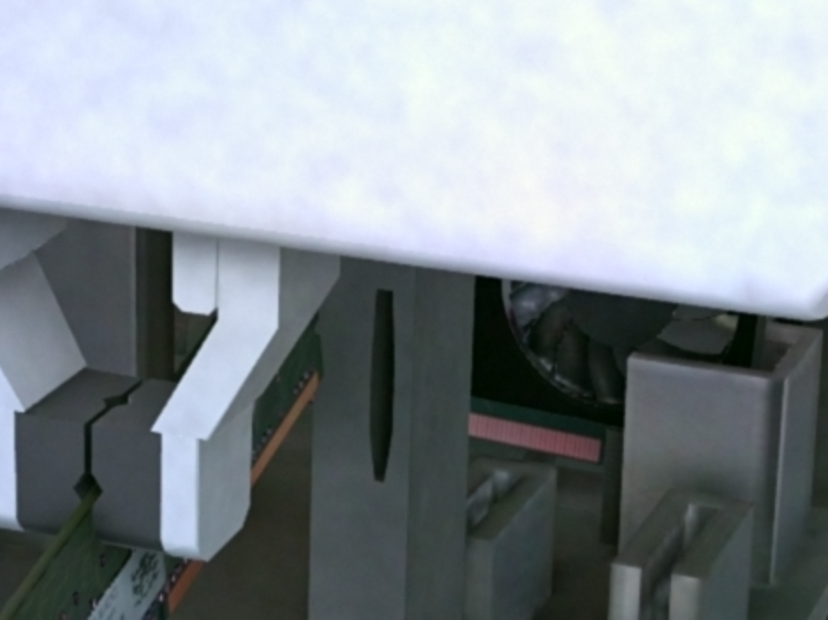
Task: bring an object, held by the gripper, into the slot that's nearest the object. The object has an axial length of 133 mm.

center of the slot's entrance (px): (382, 386)
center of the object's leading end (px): (313, 289)
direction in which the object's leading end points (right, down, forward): [0.29, -0.50, 0.82]
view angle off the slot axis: 29°
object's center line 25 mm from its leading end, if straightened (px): (244, 342)
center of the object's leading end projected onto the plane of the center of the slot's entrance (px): (343, 266)
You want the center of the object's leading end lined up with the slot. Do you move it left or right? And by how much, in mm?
6.0 mm right
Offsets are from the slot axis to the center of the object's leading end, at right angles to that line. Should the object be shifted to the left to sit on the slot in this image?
No
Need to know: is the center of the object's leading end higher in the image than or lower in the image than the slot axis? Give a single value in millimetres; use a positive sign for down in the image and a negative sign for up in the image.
-18.8
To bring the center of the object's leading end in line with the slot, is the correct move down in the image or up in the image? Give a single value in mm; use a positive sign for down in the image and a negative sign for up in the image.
+18.8
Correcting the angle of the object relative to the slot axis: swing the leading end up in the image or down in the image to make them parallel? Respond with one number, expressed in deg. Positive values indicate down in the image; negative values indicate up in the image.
+14
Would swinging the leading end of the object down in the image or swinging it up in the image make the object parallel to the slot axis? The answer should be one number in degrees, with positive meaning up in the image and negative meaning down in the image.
-14
